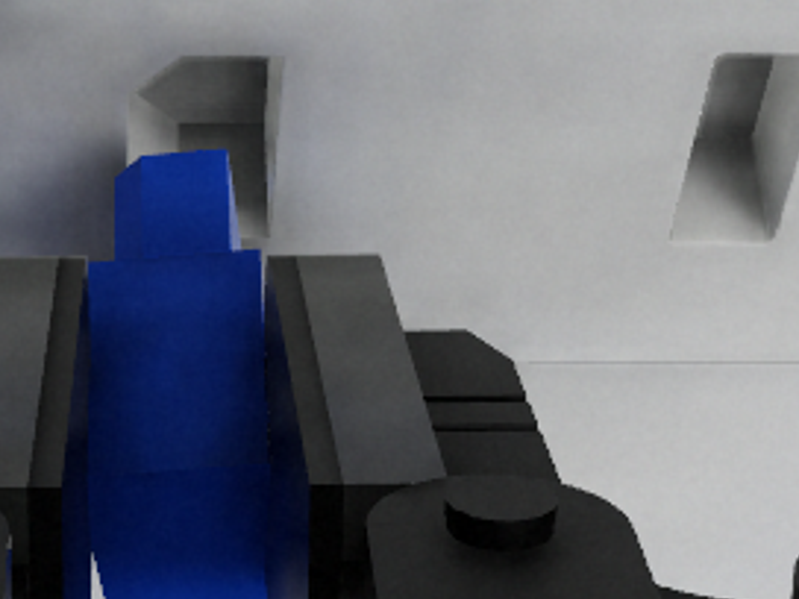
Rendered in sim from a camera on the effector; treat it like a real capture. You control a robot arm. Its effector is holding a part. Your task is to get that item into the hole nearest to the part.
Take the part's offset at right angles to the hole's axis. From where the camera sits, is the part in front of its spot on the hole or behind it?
behind
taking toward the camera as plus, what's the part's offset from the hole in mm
-3.7 mm
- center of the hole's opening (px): (203, 152)
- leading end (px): (182, 232)
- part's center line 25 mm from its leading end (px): (189, 541)
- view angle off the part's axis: 51°
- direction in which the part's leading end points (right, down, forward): [-0.03, -0.79, 0.61]
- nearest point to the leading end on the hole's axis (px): (204, 196)
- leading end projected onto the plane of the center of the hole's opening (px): (181, 187)
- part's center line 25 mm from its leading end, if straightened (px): (185, 540)
